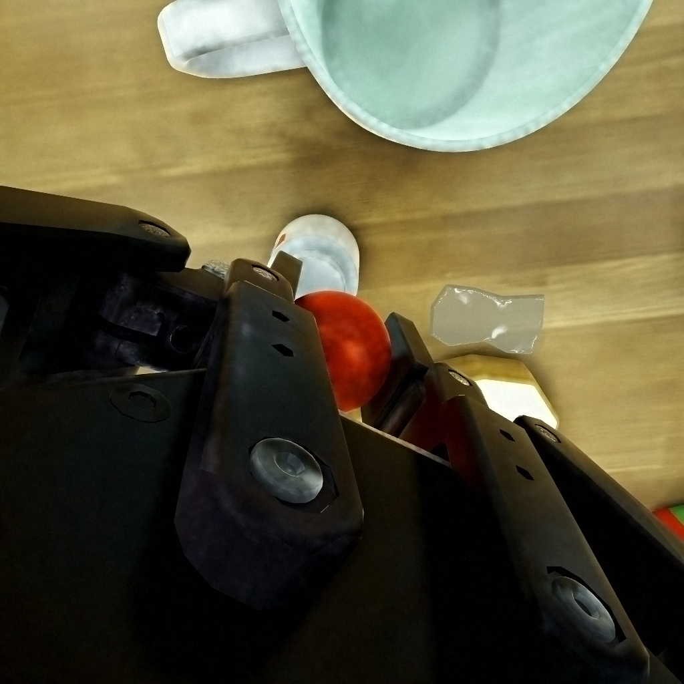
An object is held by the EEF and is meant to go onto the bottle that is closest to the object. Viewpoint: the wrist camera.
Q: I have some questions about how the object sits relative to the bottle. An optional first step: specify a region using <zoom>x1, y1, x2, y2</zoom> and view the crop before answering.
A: <zoom>230, 210, 470, 450</zoom>
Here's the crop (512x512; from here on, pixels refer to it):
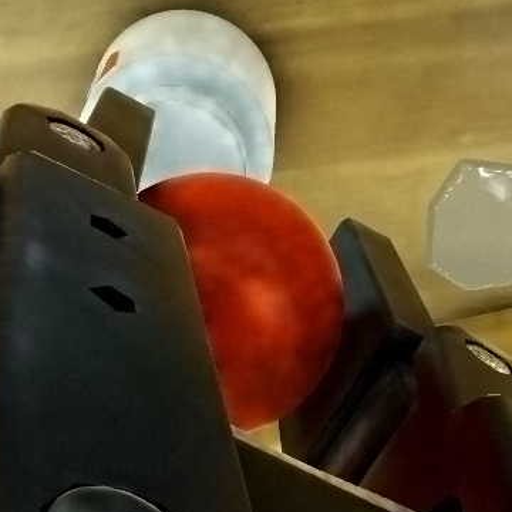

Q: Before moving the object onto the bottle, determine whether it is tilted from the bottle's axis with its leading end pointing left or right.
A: left

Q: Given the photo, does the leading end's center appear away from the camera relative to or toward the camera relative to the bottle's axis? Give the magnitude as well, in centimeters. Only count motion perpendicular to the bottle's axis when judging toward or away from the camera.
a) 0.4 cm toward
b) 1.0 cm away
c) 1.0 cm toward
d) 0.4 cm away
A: d

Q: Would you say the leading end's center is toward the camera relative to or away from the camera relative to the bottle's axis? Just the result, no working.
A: away

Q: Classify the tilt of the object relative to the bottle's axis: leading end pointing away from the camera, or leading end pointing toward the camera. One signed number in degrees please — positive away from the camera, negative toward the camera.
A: 5
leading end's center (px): [209, 299]
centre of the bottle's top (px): [169, 177]
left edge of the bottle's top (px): [91, 167]
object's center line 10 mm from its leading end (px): [213, 329]
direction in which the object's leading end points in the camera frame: [-0.07, -0.30, 0.95]
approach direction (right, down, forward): [-0.01, -0.38, 0.93]
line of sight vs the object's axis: 18°
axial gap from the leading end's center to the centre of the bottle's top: 3.3 cm
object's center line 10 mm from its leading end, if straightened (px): [208, 337]
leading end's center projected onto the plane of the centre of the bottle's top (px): [214, 208]
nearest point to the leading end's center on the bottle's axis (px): [152, 260]
